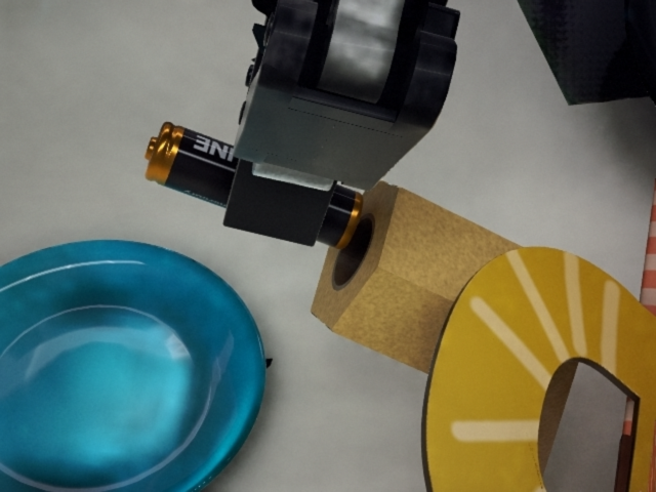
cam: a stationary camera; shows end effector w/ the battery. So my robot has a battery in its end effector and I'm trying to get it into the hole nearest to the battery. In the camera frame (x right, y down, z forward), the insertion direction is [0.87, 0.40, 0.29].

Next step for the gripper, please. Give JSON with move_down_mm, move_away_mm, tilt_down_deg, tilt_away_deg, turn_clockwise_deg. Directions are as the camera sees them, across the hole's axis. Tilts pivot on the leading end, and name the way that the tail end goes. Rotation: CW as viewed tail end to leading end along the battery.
{"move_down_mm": 6.1, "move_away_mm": -4.2, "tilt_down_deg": -5, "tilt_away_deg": -6, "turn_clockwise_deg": 0}
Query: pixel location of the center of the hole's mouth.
[353, 251]
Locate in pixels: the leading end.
[353, 222]
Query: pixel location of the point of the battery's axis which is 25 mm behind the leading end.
[252, 185]
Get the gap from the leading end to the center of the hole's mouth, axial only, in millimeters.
1.7 mm
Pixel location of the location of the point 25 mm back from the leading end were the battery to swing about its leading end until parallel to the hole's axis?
[257, 177]
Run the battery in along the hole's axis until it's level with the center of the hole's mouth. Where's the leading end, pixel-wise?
[359, 225]
